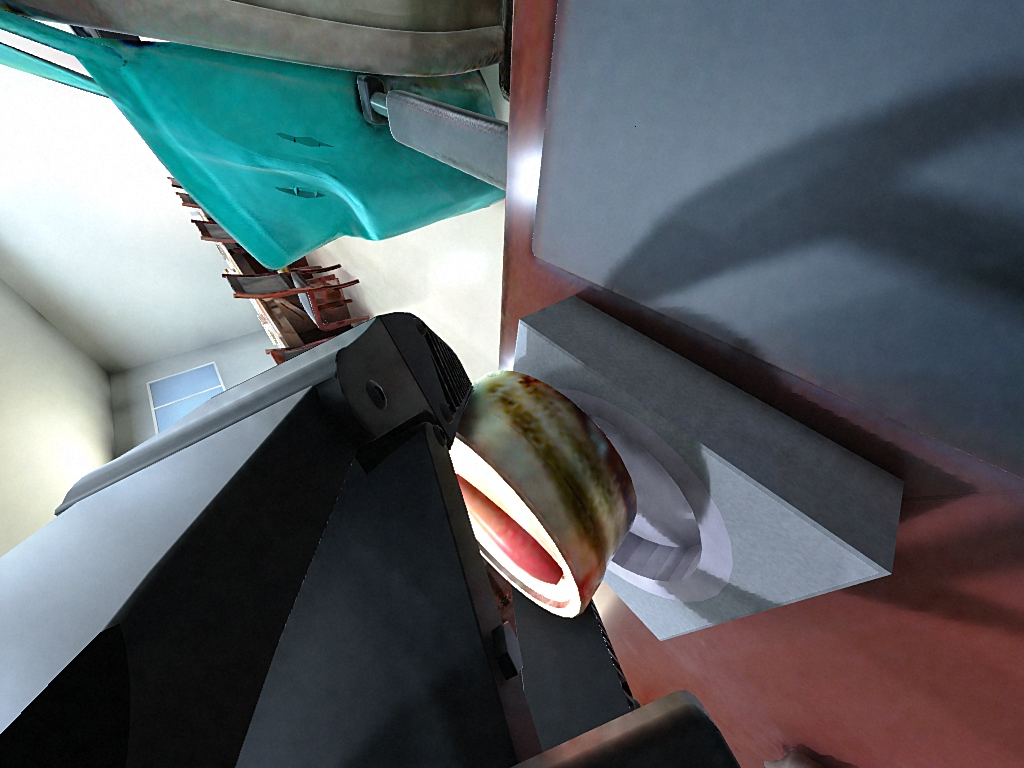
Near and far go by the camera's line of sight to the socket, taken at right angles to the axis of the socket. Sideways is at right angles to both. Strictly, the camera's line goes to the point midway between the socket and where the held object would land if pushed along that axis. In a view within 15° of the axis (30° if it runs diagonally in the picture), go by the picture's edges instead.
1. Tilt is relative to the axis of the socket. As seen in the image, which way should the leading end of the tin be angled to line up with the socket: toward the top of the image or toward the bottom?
bottom
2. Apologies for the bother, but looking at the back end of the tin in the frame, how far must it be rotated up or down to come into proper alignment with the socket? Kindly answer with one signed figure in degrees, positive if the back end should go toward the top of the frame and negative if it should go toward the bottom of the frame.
+6°
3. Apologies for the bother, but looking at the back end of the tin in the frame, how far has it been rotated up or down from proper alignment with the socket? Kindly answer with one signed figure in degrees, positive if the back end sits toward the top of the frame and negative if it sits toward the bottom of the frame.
-6°
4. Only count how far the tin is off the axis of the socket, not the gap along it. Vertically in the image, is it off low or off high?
High
